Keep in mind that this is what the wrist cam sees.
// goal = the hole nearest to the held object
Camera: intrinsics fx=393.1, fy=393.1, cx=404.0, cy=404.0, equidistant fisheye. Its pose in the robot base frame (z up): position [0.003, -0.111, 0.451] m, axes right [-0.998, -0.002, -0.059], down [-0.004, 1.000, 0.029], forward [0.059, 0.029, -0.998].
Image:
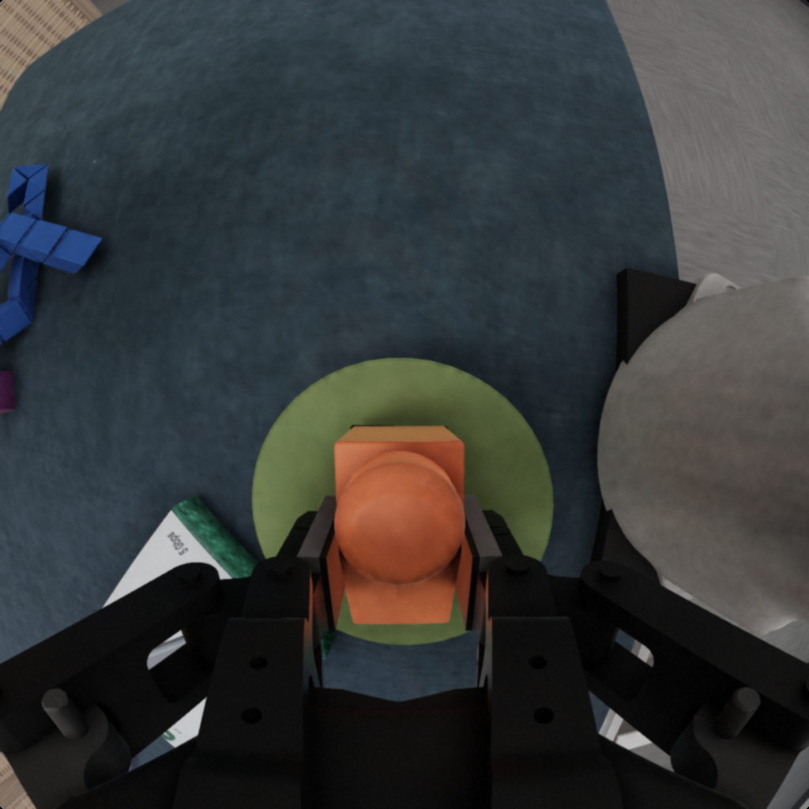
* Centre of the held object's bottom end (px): (400, 518)
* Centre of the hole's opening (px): (398, 518)
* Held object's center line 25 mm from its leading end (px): (399, 546)
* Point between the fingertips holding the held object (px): (400, 534)
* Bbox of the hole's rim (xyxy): [349, 424, 448, 599]
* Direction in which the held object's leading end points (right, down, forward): [0.00, -0.05, 1.00]
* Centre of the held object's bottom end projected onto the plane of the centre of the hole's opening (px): (401, 514)
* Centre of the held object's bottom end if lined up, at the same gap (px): (397, 521)
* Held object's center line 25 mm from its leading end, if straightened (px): (394, 545)
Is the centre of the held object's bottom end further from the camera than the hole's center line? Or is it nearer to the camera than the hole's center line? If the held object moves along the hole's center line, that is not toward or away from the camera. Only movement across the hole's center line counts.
Nearer
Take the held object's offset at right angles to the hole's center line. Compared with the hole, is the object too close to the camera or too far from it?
Too close
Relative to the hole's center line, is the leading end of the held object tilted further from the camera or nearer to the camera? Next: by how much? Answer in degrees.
Nearer, 0.3°
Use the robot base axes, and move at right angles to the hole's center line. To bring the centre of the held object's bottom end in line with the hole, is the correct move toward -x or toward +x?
+x
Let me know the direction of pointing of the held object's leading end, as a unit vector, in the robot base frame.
[0.06, -0.02, -1.00]
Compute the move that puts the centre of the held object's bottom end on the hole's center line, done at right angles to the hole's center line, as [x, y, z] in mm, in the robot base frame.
[1.0, 1.4, 0.0]
